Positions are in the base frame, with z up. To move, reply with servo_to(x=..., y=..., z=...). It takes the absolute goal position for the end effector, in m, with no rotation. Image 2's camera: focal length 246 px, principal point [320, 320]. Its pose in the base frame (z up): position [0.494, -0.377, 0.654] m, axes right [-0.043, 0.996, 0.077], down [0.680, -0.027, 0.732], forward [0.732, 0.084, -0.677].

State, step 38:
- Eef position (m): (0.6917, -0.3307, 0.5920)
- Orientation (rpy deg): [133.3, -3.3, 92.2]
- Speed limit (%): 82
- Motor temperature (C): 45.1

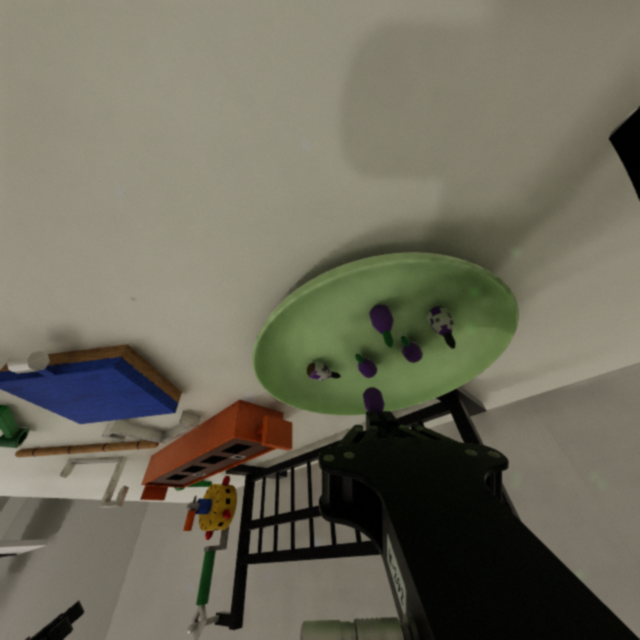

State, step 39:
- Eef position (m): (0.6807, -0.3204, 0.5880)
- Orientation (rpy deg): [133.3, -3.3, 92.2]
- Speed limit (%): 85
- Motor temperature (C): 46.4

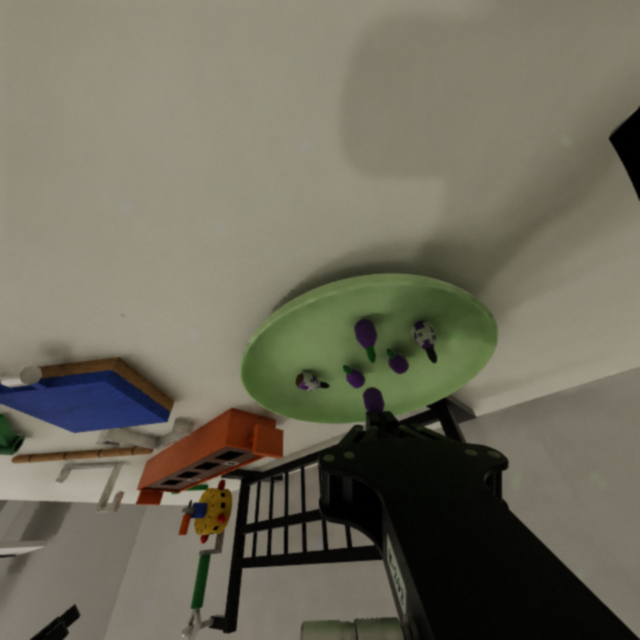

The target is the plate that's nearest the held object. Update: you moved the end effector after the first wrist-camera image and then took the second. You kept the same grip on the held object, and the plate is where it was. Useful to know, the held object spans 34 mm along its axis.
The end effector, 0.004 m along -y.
servo_to(x=0.6807, y=-0.3244, z=0.5880)

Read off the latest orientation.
[133.3, -3.3, 92.2]
